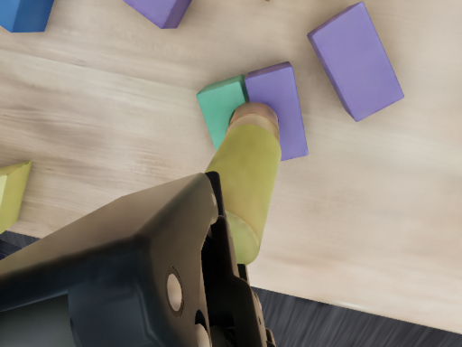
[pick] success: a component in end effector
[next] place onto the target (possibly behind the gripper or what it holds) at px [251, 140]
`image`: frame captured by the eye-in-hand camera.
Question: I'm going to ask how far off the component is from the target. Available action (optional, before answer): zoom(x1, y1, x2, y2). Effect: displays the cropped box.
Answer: zoom(170, 90, 320, 240)
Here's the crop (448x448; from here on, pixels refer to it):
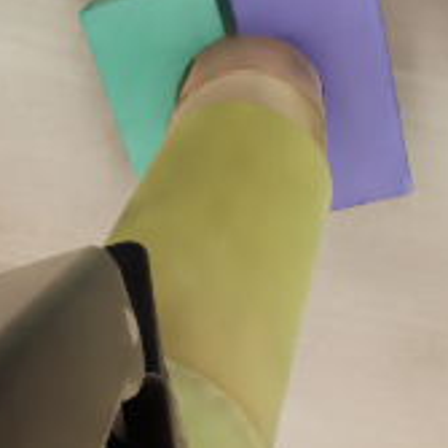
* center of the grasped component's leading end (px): (243, 181)
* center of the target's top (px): (244, 149)
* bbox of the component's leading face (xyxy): [158, 100, 332, 253]
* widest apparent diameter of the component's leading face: 179 px
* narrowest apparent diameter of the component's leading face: 148 px
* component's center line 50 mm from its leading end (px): (180, 335)
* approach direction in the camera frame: [0.12, -0.45, 0.89]
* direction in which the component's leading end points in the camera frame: [0.27, -0.58, 0.77]
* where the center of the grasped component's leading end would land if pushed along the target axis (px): (248, 142)
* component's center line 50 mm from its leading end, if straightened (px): (225, 298)
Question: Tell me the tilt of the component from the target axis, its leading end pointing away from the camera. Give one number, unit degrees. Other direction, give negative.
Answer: -11
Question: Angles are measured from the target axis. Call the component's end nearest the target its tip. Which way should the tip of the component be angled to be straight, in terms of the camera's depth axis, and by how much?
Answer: Away from the camera, 11°
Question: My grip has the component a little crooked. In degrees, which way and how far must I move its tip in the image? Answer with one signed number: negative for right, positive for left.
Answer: 8°
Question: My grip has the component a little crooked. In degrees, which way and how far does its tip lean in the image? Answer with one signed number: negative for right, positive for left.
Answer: -8°
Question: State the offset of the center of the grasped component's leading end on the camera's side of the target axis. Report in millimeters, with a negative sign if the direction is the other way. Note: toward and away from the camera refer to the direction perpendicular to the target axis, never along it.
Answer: 2.1
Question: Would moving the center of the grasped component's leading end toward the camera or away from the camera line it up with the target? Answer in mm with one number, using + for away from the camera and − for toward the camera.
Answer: 2.1
